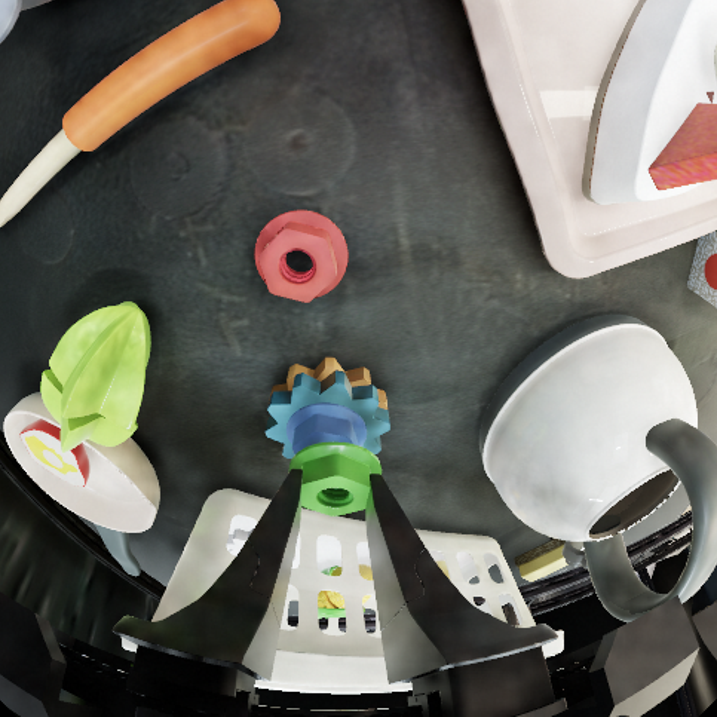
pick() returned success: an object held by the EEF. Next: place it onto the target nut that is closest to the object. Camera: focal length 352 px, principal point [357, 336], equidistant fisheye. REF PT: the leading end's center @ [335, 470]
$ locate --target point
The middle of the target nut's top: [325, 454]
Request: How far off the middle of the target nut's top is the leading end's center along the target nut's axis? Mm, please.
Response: 10.4 mm
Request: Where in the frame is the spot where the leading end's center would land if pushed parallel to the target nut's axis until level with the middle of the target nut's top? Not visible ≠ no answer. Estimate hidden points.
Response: [335, 449]
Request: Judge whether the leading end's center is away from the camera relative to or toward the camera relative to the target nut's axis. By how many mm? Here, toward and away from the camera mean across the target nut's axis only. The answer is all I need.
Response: 2.9 mm toward
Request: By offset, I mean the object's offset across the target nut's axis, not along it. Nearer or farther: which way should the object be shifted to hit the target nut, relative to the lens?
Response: Farther
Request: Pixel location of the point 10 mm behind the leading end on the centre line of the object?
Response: [335, 492]
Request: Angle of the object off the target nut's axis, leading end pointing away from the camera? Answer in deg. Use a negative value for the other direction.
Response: 0
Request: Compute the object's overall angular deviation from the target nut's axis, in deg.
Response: 1
